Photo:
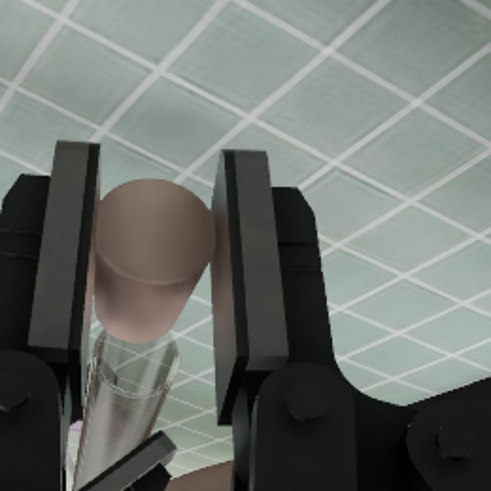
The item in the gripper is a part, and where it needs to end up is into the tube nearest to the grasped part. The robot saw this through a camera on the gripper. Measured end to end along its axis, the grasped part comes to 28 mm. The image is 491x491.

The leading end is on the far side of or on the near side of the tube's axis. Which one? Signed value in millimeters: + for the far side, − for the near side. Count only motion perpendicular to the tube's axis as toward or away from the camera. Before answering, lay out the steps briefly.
Leading end at [136, 305], tube at [136, 355]
Gap along the axis ≈ 35.8 mm
Pushed straight in, it lands at [120, 371]
Its miss has a component of 18.9 px to the near side
Scale that way ≈ 4.24 px/mm
Offset = 18.9 / 4.24 = 4.5 mm
So: -4.5

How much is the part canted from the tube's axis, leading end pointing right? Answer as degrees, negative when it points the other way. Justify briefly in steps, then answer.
Leading end at [136, 305]
20 mm back along its center line: [149, 252]
If it were straight, that would be at [148, 256]
The difference has a component of 0.1 px left
At about 6.21 px/mm, that's 0.1 / 6.21 = 0.0 mm
Its back end leans asin(0.0 / 20) = 0° that way
So: 0

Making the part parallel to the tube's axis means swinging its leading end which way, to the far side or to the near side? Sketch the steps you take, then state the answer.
Leading end at [136, 305]
20 mm back along its center line: [149, 252]
If it were straight, that would be at [148, 256]
The difference has a component of 4.0 px to the far side
At about 5.44 px/mm, that's 4.0 / 5.44 = 0.7 mm
Its back end leans asin(0.7 / 20) = 2° that way, so its leading end points to the near side
So: Far side

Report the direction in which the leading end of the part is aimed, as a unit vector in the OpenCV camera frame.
[-0.14, 0.68, 0.72]
